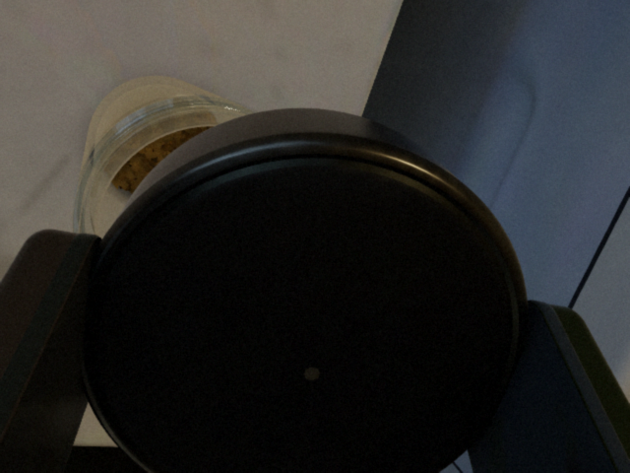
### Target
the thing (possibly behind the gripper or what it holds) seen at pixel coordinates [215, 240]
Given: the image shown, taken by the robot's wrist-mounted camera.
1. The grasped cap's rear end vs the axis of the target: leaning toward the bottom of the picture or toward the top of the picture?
down
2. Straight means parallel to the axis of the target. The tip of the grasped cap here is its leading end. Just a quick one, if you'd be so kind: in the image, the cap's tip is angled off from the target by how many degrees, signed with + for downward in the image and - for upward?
-2.5°
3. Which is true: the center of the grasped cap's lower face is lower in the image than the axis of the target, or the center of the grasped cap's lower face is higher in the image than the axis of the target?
higher
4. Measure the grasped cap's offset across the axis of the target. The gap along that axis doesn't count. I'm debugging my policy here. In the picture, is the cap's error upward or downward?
Upward
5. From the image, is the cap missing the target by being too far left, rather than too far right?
No
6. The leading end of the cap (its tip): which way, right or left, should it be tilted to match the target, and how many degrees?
Left, 15.9°
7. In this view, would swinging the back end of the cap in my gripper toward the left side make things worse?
Yes
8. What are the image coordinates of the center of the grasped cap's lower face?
(301, 295)
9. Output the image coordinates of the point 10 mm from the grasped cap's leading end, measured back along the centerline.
(308, 338)
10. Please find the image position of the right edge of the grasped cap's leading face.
(482, 289)
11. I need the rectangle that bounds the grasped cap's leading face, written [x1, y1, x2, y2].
[107, 107, 482, 436]
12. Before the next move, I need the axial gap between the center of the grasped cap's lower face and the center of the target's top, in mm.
28.4 mm
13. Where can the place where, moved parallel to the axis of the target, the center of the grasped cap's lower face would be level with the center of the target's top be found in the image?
(247, 227)
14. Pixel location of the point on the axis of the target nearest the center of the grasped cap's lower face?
(259, 314)
